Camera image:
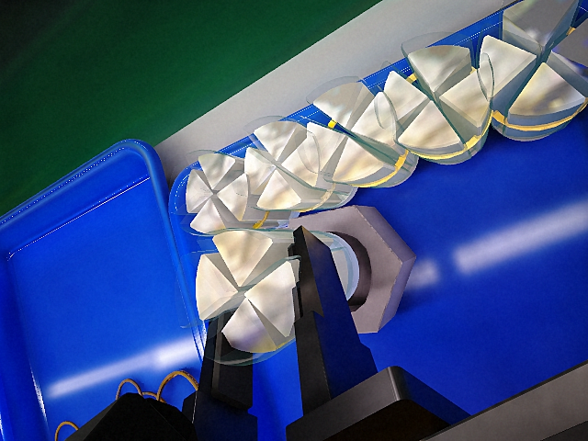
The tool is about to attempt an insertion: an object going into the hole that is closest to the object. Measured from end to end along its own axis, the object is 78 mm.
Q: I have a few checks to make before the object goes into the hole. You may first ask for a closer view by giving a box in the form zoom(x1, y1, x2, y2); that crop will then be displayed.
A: zoom(190, 160, 450, 420)
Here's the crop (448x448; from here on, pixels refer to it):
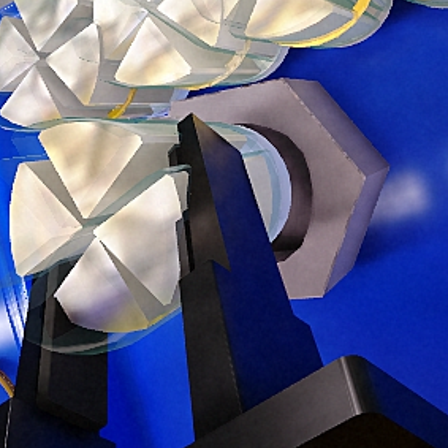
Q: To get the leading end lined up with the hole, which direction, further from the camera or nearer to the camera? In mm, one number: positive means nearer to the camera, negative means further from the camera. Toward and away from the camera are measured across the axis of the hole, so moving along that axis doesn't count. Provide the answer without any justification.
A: -2.1
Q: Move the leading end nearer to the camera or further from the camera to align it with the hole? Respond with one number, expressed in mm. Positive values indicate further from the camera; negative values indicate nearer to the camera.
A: 2.1
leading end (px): (228, 190)
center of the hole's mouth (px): (242, 194)
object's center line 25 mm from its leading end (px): (189, 200)
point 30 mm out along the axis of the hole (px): (200, 208)
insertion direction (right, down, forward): [0.44, 0.00, 0.90]
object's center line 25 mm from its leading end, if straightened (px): (190, 201)
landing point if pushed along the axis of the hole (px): (246, 184)
